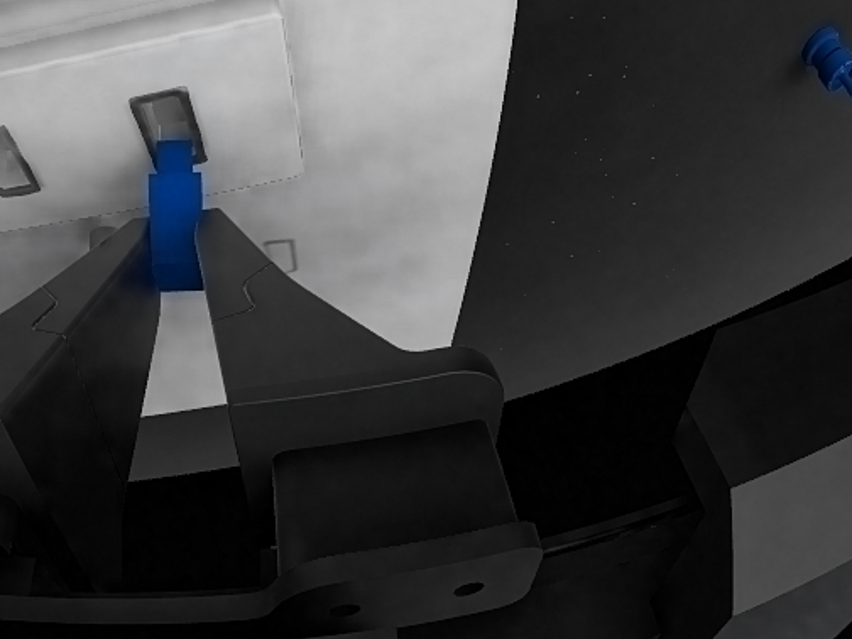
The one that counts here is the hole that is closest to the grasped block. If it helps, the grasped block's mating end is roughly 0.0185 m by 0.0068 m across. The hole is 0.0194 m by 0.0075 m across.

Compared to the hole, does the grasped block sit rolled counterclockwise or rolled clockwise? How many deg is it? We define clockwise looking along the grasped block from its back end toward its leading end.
clockwise, 10.2°
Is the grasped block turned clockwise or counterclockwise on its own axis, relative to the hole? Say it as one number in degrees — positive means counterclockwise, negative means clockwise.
-10.2
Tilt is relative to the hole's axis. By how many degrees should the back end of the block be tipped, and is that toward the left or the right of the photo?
3.9°, toward the right.
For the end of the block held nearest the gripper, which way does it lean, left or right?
left
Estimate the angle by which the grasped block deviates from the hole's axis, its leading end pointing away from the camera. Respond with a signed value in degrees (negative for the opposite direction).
+3.5
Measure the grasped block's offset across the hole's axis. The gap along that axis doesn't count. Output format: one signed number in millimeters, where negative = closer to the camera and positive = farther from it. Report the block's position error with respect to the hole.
9.6
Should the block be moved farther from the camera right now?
No
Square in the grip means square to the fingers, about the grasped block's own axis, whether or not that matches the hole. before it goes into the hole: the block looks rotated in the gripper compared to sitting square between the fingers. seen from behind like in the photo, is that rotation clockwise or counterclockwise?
clockwise
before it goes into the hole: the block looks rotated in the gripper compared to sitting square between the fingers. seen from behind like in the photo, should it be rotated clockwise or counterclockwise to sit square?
counterclockwise
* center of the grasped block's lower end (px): (175, 170)
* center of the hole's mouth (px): (170, 132)
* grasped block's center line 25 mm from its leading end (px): (178, 272)
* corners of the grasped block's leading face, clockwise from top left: (156, 140), (191, 139), (193, 197), (161, 199)
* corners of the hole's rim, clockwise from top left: (140, 104), (179, 96), (197, 157), (162, 164)
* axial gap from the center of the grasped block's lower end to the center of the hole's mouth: 2.4 mm
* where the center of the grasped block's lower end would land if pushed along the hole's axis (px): (174, 161)
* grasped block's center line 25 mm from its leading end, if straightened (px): (187, 276)
